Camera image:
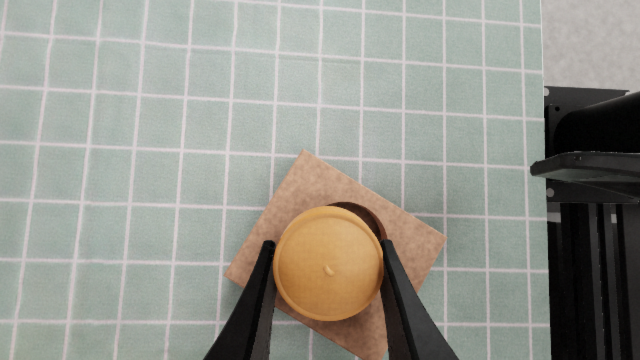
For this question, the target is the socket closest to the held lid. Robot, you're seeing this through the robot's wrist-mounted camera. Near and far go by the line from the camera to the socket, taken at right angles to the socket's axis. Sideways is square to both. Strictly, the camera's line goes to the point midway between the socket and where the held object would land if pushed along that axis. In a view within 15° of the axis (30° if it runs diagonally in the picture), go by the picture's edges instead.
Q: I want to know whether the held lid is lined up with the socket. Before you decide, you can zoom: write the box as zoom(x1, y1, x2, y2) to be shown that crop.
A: zoom(240, 160, 440, 360)
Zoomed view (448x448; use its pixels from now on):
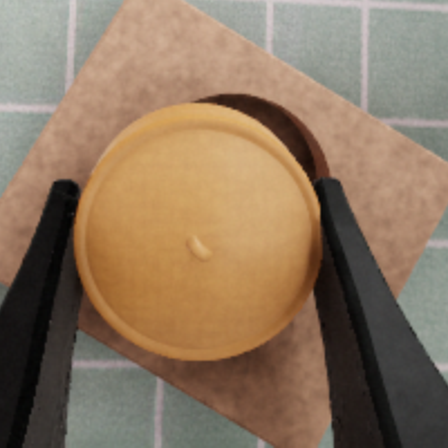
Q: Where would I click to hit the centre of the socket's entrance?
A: (233,194)
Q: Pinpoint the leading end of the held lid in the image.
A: (196,211)
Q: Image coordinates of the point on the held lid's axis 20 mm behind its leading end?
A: (199,245)
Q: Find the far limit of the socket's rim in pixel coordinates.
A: (278,287)
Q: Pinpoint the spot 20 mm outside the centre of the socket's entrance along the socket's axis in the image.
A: (245,213)
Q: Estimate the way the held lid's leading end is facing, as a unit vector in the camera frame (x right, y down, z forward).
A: [0.00, -0.06, 1.00]
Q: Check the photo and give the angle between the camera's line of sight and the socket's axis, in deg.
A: 16°
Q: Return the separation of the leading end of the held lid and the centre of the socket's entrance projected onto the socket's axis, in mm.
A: 15 mm
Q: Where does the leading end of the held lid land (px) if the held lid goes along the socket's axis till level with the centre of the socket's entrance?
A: (192,198)
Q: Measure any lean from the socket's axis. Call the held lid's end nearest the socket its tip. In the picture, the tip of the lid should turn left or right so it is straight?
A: left
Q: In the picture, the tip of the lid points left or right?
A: right
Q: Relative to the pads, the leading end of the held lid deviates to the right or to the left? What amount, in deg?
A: left, 1°
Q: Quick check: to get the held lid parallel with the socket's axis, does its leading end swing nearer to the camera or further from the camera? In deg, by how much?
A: further, 5°
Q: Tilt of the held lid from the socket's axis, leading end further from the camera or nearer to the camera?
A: nearer
